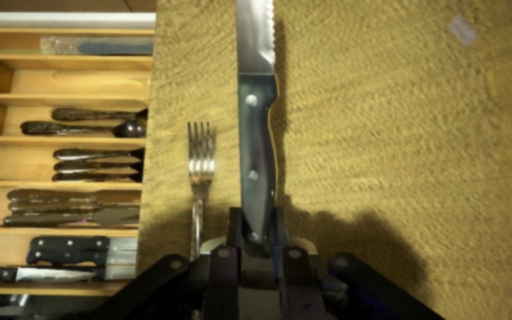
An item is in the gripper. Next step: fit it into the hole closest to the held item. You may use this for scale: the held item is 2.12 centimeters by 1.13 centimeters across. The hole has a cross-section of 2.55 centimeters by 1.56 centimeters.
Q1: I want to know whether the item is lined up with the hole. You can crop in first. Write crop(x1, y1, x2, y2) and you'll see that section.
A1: crop(180, 120, 380, 320)
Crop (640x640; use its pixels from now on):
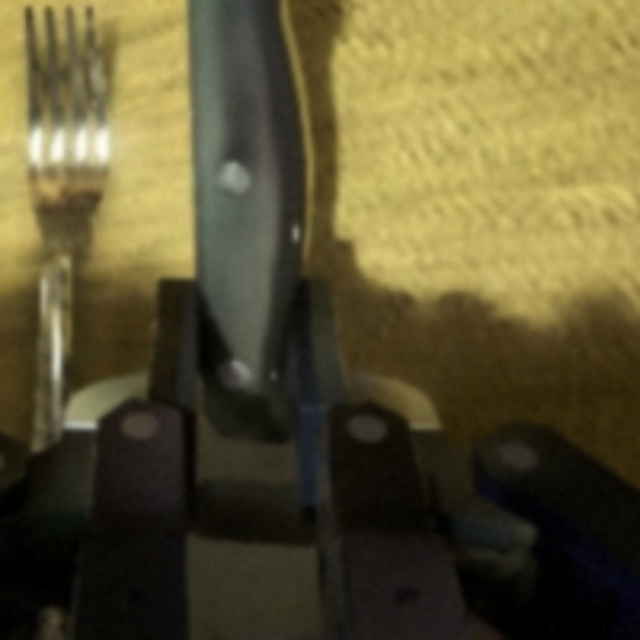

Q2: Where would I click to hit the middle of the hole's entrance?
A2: [258, 511]

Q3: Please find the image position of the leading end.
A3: [259, 429]

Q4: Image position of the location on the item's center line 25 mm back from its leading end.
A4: [258, 318]

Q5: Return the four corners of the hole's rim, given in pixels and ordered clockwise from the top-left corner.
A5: [199, 476], [328, 485], [323, 549], [184, 537]

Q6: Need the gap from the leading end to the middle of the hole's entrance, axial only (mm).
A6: 14 mm

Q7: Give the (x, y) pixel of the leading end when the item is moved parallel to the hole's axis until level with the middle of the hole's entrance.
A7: [261, 484]

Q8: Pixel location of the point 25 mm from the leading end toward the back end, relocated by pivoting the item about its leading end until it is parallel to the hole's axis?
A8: [256, 318]

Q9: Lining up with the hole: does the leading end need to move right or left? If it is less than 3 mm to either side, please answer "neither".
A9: neither

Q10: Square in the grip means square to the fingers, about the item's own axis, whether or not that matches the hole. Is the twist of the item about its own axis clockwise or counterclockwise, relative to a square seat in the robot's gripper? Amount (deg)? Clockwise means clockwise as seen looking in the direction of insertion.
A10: clockwise, 11°

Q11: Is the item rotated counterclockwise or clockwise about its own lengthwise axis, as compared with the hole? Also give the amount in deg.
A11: clockwise, 2°

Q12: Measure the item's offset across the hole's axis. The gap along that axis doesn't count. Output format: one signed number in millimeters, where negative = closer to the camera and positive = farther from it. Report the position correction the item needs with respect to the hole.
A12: -7

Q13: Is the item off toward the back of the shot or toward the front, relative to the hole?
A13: Toward the back

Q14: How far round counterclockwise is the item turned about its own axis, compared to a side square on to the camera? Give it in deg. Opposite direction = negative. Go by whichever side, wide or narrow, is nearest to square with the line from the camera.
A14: -9

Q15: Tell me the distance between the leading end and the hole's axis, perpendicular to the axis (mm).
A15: 7 mm

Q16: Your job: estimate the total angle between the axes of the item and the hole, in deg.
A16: 1°
